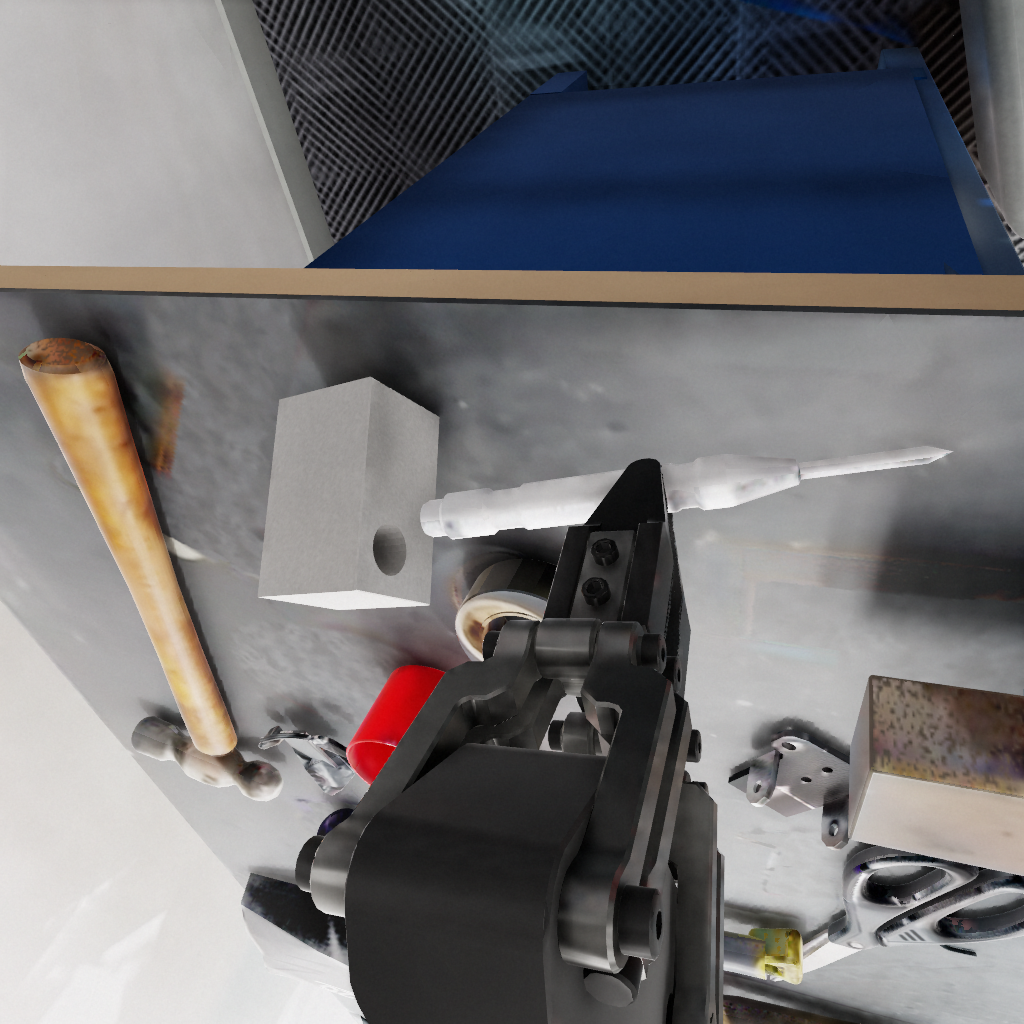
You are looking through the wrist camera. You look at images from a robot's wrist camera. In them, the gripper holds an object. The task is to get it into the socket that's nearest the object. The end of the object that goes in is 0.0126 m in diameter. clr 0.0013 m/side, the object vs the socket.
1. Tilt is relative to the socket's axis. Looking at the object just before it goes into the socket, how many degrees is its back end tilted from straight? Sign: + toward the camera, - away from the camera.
-9.9°
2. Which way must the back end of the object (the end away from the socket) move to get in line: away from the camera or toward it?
Toward it
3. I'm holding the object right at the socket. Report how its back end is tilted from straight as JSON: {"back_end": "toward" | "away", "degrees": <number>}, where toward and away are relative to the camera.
{"back_end": "away", "degrees": 9.9}
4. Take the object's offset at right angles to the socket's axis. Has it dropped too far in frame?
No
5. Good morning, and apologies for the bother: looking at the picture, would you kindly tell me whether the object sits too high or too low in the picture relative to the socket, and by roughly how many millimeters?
Too high, by 7.2 mm
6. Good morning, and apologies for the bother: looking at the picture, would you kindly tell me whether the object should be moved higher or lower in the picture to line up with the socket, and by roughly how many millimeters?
Lower, by 7.2 mm
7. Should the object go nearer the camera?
No
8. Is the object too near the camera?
Yes
